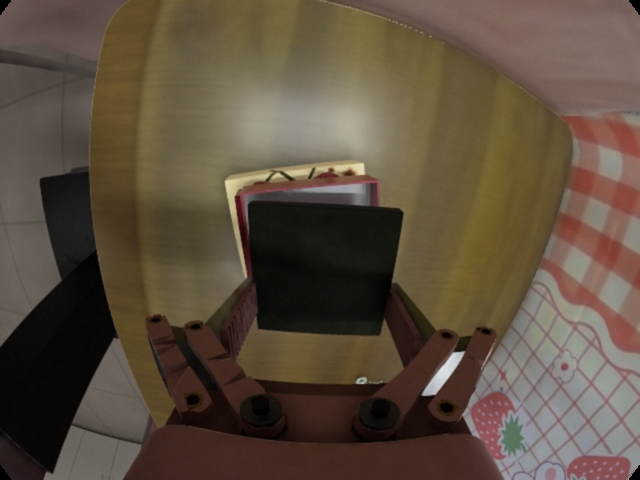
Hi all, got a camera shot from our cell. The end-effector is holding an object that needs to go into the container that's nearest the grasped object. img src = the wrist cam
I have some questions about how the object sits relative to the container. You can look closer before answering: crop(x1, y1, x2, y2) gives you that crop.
crop(210, 140, 450, 380)
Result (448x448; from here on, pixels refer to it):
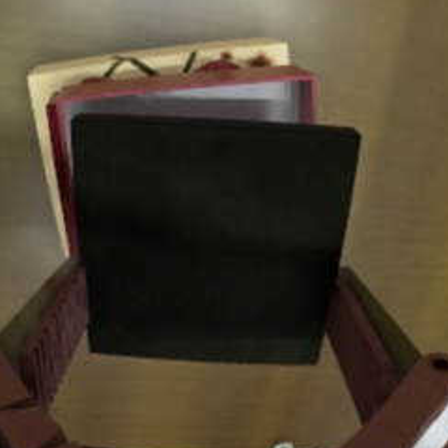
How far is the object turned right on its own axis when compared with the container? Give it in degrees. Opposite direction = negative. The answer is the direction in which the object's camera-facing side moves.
+6
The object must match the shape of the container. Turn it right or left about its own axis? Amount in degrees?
6 degrees left
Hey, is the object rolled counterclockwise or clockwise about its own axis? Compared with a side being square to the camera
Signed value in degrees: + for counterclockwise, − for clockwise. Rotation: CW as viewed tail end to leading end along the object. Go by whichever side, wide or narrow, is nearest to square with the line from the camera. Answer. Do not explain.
0
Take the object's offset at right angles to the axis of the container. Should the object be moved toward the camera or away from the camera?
toward the camera
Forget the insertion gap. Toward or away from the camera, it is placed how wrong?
Too far away from the camera
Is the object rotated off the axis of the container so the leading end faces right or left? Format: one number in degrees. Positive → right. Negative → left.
+12
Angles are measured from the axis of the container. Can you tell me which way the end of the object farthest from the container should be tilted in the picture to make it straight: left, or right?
Right
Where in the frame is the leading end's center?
(209, 247)
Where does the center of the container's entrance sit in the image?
(198, 211)
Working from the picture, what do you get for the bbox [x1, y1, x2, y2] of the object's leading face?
[77, 112, 355, 351]
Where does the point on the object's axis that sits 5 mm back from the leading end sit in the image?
(209, 256)
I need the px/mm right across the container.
3.0
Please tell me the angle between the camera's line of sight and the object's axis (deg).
30
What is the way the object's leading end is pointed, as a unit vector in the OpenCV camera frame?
[0.04, -0.39, 0.92]
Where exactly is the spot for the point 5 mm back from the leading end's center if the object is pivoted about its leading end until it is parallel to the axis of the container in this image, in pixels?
(212, 255)
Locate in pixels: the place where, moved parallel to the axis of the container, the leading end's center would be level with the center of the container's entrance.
(199, 220)
